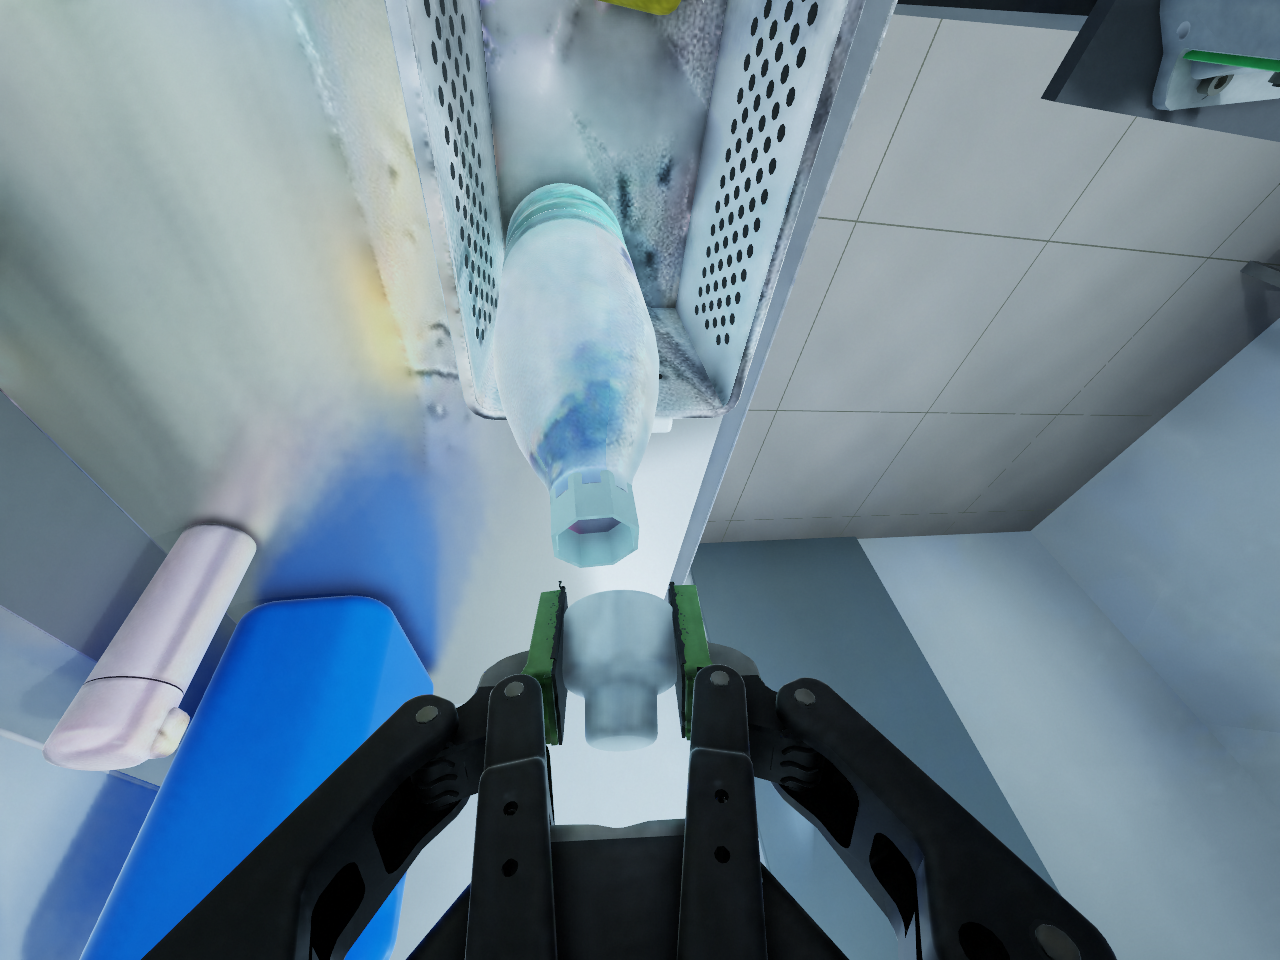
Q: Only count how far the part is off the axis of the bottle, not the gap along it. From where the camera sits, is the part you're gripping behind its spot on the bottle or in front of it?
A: Behind

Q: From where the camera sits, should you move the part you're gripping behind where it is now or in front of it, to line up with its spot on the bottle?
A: In front

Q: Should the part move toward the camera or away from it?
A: toward

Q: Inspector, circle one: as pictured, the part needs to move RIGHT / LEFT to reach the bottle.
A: Left

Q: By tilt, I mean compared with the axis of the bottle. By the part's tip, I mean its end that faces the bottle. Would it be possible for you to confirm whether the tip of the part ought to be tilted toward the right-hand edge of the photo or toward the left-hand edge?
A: It ought to be tilted toward the left-hand edge.

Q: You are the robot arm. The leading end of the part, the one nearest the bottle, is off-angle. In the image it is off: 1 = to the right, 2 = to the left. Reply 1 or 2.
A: 1
